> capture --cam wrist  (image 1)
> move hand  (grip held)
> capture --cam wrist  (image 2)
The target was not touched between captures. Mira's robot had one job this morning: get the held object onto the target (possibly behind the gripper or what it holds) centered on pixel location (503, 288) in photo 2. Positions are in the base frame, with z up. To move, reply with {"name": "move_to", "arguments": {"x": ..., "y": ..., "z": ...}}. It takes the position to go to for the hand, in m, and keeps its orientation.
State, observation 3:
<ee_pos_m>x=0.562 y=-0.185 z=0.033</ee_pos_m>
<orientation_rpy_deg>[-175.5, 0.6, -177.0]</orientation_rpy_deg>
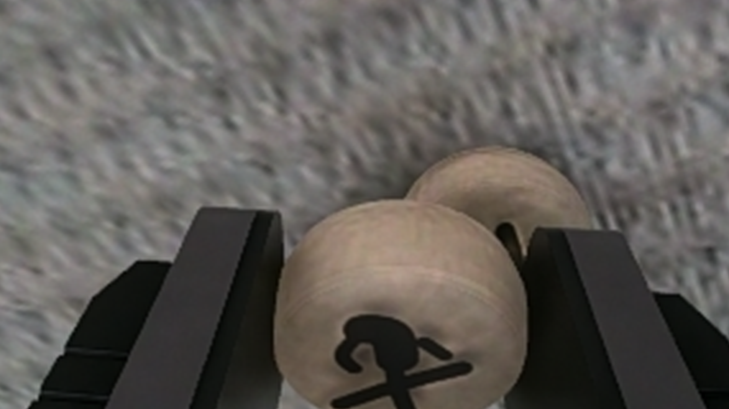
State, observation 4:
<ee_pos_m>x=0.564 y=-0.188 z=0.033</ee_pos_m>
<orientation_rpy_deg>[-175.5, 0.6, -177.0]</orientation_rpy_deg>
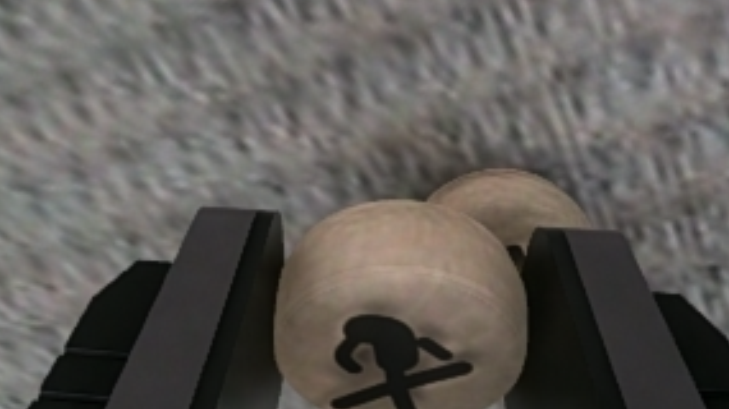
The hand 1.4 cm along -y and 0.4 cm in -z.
{"name": "move_to", "arguments": {"x": 0.564, "y": -0.202, "z": 0.029}}

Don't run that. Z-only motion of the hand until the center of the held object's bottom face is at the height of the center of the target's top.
{"name": "move_to", "arguments": {"x": 0.564, "y": -0.188, "z": 0.022}}

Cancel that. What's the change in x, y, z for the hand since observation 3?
x=0.002 y=-0.003 z=0.000

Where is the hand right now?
x=0.564 y=-0.188 z=0.033
